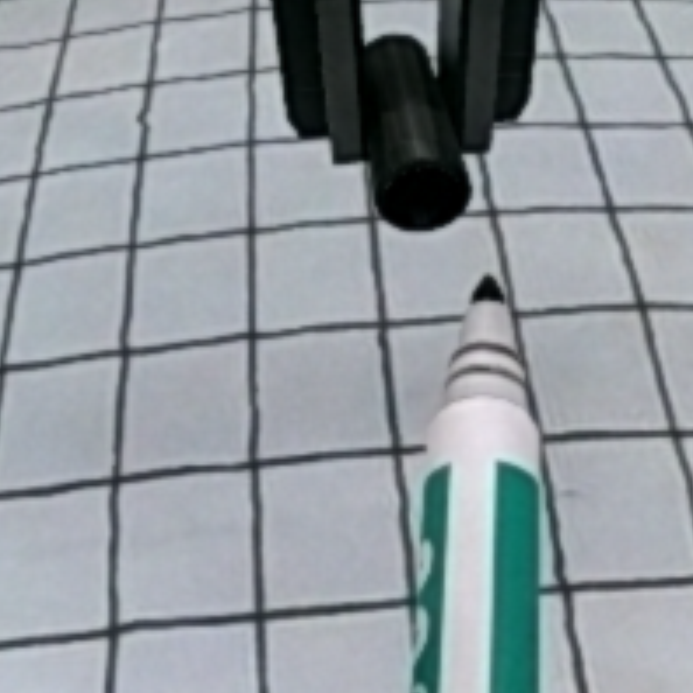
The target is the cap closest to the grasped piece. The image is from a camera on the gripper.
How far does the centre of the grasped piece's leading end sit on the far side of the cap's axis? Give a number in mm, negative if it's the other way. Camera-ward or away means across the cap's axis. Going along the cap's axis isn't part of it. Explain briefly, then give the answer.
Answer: Leading end at (488, 277), cap at (423, 198)
Gap along the axis ≈ 17.4 mm
Pushed straight in, it lands at (471, 208)
Its miss has a component of 20.7 px to the far side
Scale that way ≈ 4.46 px/mm
Offset = 20.7 / 4.46 = 4.6 mm
Final answer: 4.6

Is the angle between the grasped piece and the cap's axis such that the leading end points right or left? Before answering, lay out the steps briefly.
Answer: Leading end at (488, 277)
50 mm back along its center line: (480, 548)
If it were straight, that would be at (551, 534)
The difference has a component of 73.1 px left
At about 7.49 px/mm, that's 73.1 / 7.49 = 9.8 mm
Its tail end leans asin(9.8 / 50) = 11° that way, so its leading end points right
Final answer: Right
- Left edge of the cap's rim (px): (385, 207)
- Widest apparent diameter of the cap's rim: 79 px
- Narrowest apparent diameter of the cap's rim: 58 px
